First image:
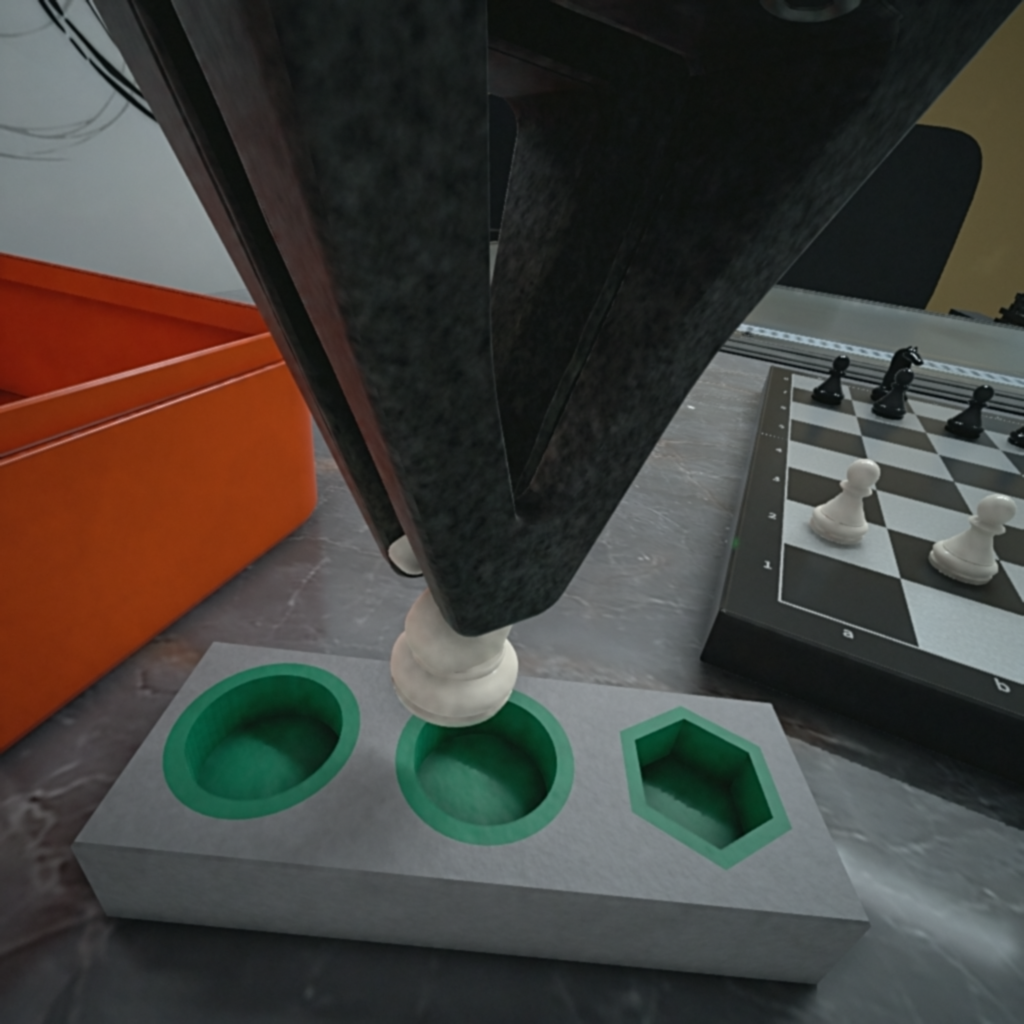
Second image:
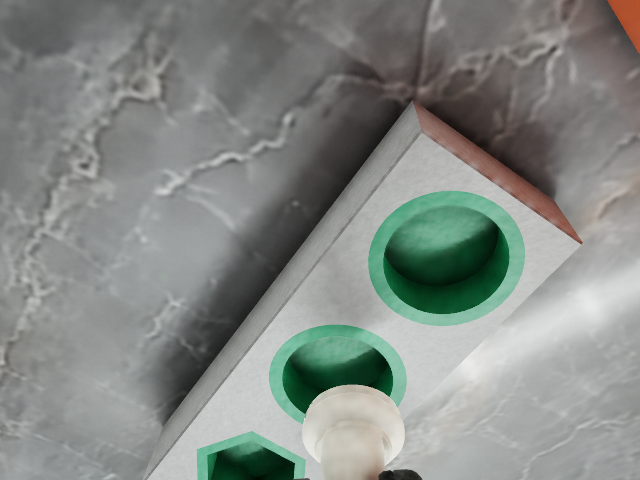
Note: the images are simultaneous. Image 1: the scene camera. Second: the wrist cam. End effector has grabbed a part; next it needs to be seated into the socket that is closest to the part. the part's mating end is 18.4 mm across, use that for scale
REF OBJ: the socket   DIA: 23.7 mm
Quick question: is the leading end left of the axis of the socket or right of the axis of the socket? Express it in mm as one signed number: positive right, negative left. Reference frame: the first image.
-7

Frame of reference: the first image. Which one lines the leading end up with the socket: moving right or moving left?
Right

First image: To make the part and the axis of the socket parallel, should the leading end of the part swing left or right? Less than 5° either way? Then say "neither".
neither

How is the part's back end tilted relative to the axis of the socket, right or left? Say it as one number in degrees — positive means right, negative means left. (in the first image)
3

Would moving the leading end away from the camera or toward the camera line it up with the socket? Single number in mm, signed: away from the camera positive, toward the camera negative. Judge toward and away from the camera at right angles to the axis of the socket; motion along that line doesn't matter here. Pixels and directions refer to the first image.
0

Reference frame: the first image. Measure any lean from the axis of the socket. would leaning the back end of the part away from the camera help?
no

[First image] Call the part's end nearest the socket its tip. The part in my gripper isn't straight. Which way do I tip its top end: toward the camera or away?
Toward the camera.

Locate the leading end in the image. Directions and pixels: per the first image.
(452, 681)

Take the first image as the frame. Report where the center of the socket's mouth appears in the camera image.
(486, 754)

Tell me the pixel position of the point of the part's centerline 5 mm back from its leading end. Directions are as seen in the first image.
(456, 656)

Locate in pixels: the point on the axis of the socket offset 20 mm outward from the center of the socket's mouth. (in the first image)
(498, 668)

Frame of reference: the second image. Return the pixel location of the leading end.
(353, 416)

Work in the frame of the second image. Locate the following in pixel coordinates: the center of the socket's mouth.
(337, 381)

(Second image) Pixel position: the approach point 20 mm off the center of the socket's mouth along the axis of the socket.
(334, 452)

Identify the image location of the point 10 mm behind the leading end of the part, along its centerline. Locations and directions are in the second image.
(353, 461)

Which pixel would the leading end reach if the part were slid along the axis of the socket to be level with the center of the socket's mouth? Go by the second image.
(353, 360)

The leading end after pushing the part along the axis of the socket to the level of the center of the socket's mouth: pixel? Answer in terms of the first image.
(445, 752)

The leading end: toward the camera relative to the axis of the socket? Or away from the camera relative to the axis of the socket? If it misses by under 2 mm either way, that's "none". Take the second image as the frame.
Toward

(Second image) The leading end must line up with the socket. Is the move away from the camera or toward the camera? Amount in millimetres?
Away, 6 mm
